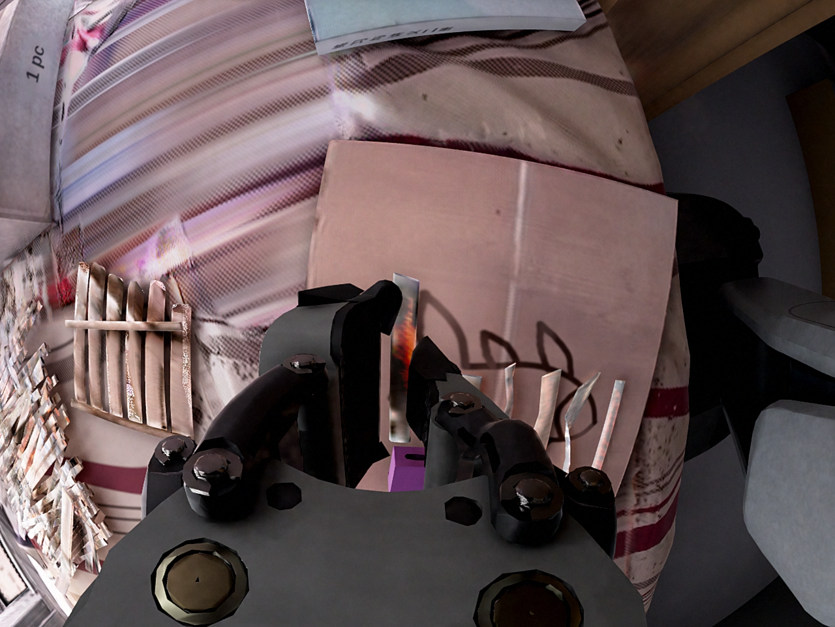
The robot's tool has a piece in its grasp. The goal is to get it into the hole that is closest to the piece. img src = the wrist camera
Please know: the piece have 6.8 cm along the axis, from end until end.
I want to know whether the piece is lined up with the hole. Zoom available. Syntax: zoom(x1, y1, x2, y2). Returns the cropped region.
zoom(330, 350, 460, 480)
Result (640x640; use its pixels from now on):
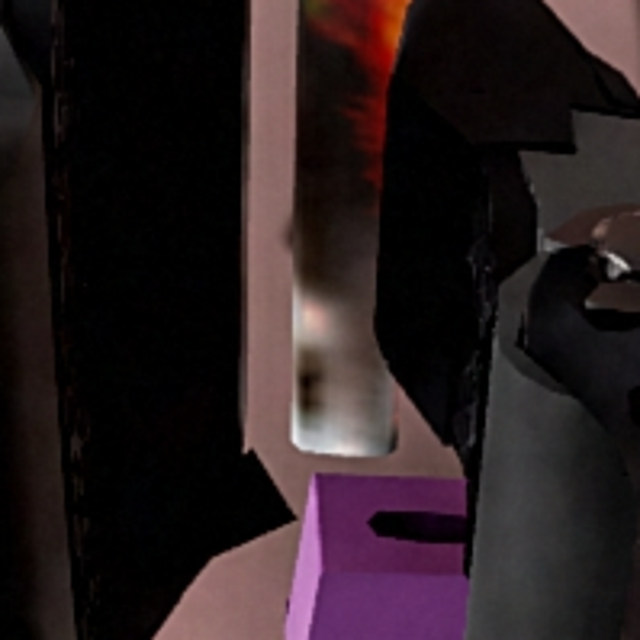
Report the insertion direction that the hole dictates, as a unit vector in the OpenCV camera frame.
[-0.16, 0.89, 0.44]
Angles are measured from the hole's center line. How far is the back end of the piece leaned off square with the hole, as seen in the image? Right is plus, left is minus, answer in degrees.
-6°
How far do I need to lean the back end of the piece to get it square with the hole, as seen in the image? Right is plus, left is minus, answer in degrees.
6°
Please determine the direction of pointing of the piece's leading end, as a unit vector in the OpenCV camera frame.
[-0.06, 0.94, 0.34]
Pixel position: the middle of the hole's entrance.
(425,527)
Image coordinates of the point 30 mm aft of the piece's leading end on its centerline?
(359,134)
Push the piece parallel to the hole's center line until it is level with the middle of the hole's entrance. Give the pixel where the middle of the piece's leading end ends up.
(331,516)
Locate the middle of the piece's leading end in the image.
(344,448)
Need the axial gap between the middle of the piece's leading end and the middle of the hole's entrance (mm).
8.6 mm
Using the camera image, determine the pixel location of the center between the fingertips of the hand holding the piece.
(359,38)
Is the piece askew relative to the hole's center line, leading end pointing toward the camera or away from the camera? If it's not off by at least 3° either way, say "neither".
toward
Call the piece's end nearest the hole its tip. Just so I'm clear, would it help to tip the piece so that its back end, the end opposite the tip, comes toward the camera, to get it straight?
Yes
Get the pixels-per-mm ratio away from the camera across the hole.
8.6
